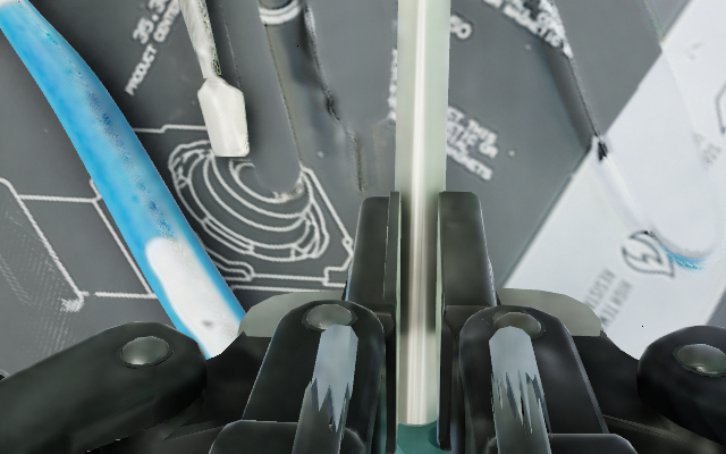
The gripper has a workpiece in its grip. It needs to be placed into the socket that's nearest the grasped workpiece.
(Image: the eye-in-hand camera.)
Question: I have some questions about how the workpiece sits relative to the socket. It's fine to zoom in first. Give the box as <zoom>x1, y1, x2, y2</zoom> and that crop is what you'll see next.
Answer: <zoom>290, 214, 530, 454</zoom>
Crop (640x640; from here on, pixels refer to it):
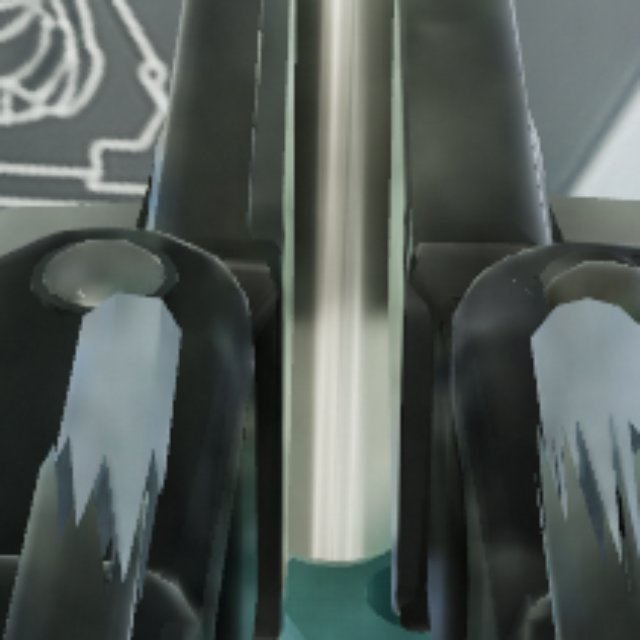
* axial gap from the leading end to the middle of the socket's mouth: 2.1 mm
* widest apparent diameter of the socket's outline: 158 px
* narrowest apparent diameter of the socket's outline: 77 px
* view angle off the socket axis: 62°
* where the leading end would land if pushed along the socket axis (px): (331, 577)
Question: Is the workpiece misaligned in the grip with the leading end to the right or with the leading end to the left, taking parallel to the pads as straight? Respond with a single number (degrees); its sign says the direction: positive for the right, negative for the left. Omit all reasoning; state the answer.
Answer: -1
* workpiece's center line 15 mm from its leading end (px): (337, 309)
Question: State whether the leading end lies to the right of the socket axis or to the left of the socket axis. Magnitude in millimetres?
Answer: 6.8 mm left
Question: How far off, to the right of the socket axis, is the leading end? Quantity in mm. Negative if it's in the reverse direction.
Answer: -6.8
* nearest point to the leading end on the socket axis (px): (444, 564)
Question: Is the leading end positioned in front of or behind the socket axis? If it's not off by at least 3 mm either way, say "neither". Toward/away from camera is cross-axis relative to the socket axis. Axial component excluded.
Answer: neither
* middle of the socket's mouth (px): (443, 596)
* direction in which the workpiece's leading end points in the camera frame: [-0.01, 0.99, 0.15]
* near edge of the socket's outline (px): (444, 636)
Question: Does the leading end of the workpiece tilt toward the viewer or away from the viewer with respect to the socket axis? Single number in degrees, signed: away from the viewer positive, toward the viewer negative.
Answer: -6
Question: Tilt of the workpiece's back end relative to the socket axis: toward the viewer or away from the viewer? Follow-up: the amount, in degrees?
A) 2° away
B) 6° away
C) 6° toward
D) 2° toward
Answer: B
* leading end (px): (332, 546)
